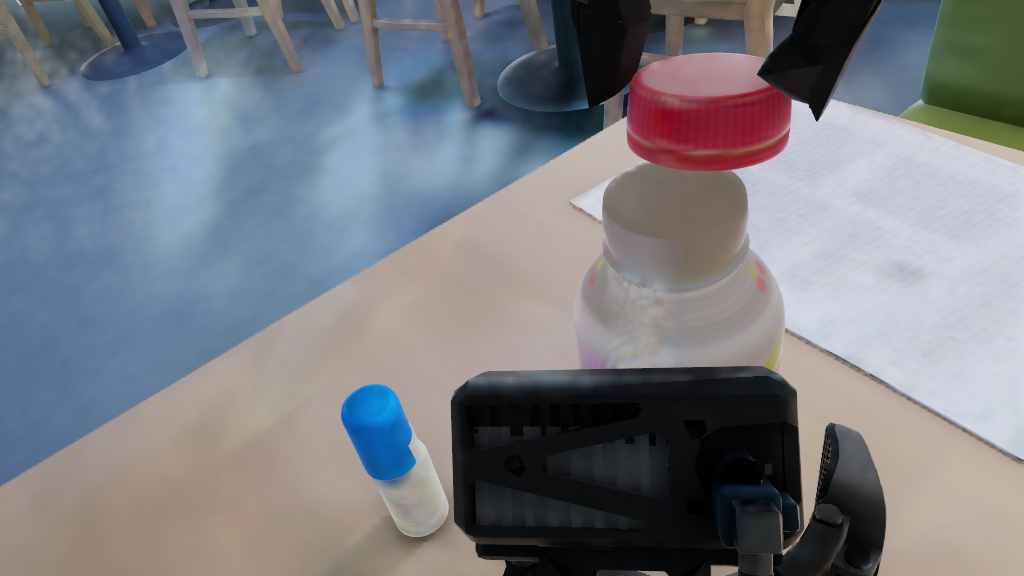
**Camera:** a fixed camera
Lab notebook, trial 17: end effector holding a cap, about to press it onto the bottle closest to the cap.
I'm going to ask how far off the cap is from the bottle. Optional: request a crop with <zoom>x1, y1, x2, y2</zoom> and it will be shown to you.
<zoom>510, 30, 860, 380</zoom>
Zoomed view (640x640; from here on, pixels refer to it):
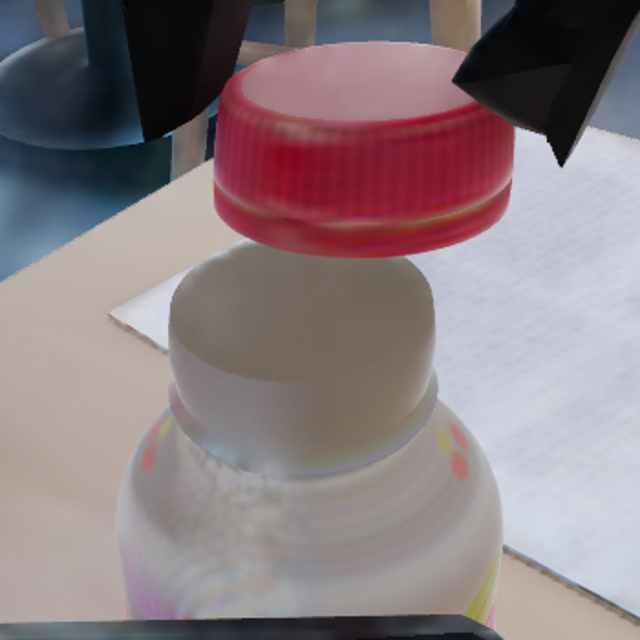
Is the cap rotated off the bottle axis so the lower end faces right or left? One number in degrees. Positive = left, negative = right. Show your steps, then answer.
Lower end at x=357, y=199
10 mm back along its center line: x=361, y=132
If it were straight, that would be at x=358, y=137
The difference has a component of 3.1 px right
At about 7.37 px/mm, that's 3.1 / 7.37 = 0.4 mm
Its tail end leans asin(0.4 / 10) = 2° that way, so its lower end points left
Answer: 2
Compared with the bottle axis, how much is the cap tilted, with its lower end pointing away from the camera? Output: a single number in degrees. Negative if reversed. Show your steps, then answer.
If it were straight, the cap would be seen about 59° from end-on
It's seen about 68° from end-on
Its tail end leans 68 - 59 = 9° away from the camera, so its lower end points toward the camera
Answer: -9
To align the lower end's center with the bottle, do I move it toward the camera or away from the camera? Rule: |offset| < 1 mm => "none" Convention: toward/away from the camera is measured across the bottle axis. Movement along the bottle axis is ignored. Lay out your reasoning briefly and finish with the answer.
Lower end at x=357, y=199, bottle at x=298, y=301
Gap along the axis ≈ 8.9 mm
Pushed straight on, it lands at x=357, y=251
Its miss has a component of 47.2 px away from the camera
Scale that way ≈ 3.84 px/mm
Offset = 47.2 / 3.84 = 12.3 mm
Answer: Toward
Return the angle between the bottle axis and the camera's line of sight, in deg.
55
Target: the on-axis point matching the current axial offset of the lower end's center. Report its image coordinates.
x=297, y=248
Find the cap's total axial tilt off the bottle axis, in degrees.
9
